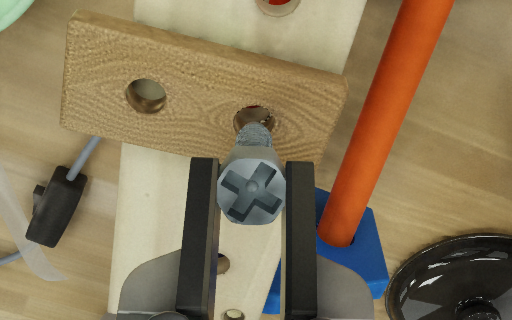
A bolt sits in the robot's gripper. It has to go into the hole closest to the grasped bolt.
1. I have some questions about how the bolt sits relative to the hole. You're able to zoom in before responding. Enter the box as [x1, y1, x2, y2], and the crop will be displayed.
[180, 60, 350, 230]
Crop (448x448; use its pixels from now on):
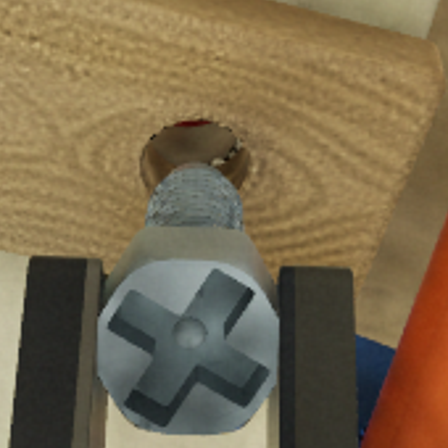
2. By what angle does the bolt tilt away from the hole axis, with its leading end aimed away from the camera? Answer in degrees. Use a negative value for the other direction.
18
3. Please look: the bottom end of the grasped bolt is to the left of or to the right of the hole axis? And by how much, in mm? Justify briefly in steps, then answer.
Leading end at [195, 194], hole at [195, 167]
Gap along the axis ≈ 6.7 mm
Pushed straight in, it lands at [196, 164]
Its miss has a component of 0.7 px to the right
Scale that way ≈ 7.94 px/mm
Offset = 0.7 / 7.94 = 0.1 mm
Answer: 0.1 mm right
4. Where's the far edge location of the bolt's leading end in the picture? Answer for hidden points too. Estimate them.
[195, 226]
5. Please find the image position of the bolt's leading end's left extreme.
[161, 193]
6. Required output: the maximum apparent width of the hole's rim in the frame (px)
105
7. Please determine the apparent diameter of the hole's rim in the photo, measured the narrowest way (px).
88
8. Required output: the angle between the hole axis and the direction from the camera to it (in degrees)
33
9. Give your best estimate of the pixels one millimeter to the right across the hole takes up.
7.9
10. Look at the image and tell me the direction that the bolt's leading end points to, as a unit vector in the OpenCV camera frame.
[0.01, -0.31, 0.95]
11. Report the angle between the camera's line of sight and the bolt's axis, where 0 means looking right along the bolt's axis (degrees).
15
